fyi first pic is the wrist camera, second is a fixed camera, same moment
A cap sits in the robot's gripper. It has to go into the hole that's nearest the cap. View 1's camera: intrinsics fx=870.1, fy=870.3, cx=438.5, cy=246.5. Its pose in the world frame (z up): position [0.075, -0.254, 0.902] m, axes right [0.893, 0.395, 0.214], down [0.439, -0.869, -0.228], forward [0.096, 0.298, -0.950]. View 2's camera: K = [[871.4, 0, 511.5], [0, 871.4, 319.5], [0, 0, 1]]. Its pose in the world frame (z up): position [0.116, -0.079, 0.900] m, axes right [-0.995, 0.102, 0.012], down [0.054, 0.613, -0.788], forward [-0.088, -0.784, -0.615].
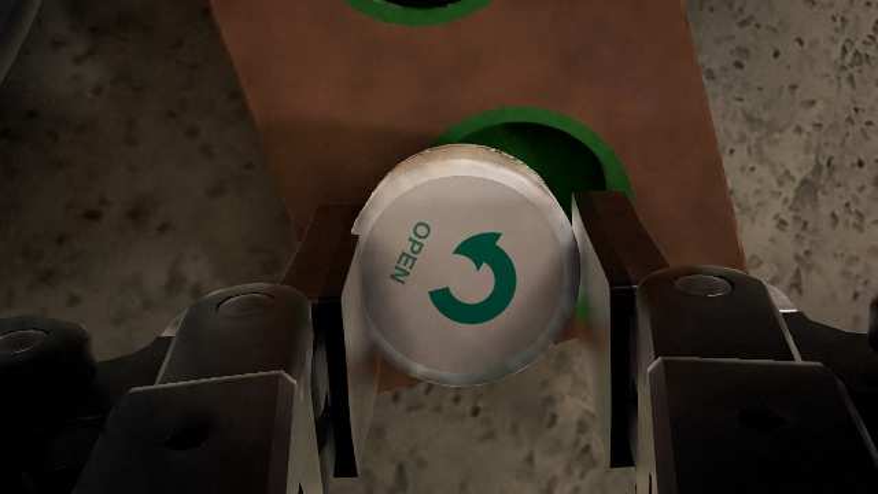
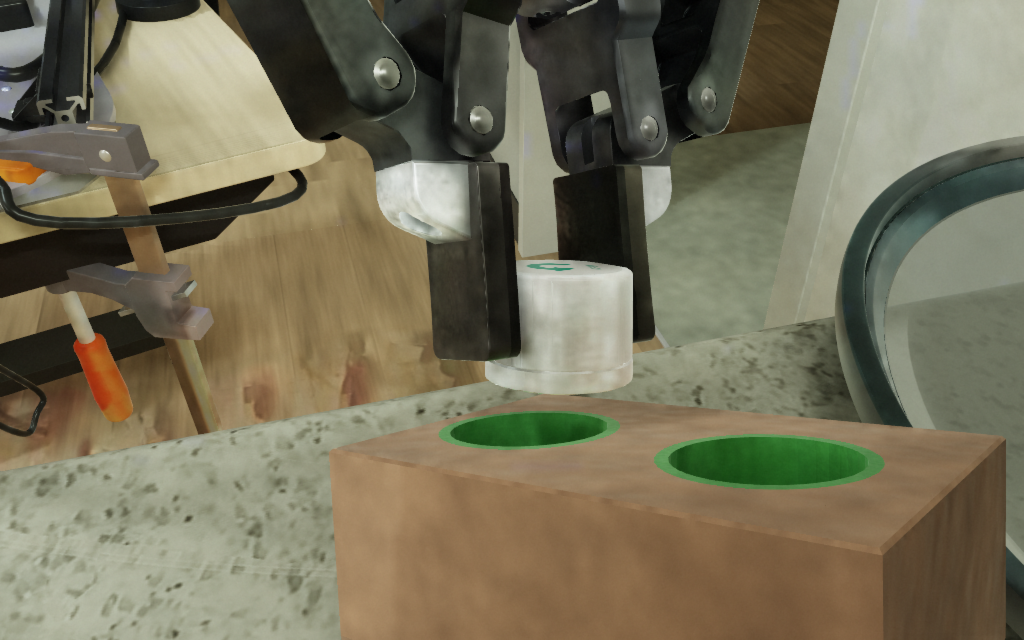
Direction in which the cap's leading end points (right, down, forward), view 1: [0.04, -0.17, 0.98]
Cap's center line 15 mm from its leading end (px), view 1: [460, 262]
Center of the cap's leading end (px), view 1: [462, 243]
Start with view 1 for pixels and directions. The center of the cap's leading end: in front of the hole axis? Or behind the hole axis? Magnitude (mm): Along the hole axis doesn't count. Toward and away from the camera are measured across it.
0.6 mm behind
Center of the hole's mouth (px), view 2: [529, 428]
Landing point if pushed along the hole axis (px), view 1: [462, 227]
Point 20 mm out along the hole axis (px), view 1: [524, 256]
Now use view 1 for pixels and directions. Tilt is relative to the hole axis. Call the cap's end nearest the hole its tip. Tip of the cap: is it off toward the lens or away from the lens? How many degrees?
Away from the lens, 6.5°
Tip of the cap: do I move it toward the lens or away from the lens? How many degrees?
Toward the lens, 6.5°
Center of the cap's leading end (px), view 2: [558, 375]
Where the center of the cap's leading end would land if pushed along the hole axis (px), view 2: [560, 421]
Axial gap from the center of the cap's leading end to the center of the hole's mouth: 9.6 mm
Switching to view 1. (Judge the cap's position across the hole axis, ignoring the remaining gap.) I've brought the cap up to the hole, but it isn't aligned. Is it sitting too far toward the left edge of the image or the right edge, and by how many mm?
The left edge, 8.8 mm
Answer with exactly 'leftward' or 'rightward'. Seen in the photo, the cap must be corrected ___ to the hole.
rightward
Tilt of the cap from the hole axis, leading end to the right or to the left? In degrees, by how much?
0.4° left
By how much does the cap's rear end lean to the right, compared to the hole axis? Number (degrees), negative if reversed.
0.4
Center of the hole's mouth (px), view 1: [517, 219]
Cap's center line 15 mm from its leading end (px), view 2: [560, 305]
